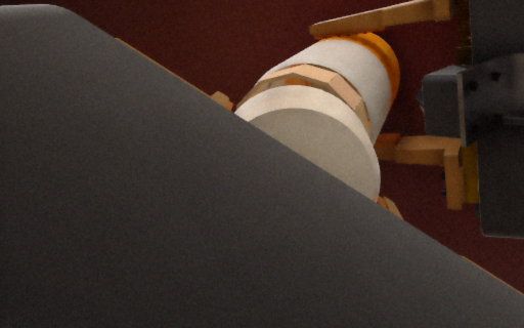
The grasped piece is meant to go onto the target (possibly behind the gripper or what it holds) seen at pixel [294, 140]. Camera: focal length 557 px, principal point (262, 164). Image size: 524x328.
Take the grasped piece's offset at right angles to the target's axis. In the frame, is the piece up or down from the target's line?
It's down from the line in the frame.

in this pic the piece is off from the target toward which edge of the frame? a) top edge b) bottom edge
b

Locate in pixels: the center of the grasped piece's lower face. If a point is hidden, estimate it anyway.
(293, 161)

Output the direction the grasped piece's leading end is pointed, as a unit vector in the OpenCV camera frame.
[0.06, -0.33, 0.94]

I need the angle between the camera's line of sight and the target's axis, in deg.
23°

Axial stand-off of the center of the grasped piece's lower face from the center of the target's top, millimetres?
11 mm

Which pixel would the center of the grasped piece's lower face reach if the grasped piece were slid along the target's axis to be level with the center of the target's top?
(301, 151)

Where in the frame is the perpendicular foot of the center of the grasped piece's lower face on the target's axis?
(285, 150)
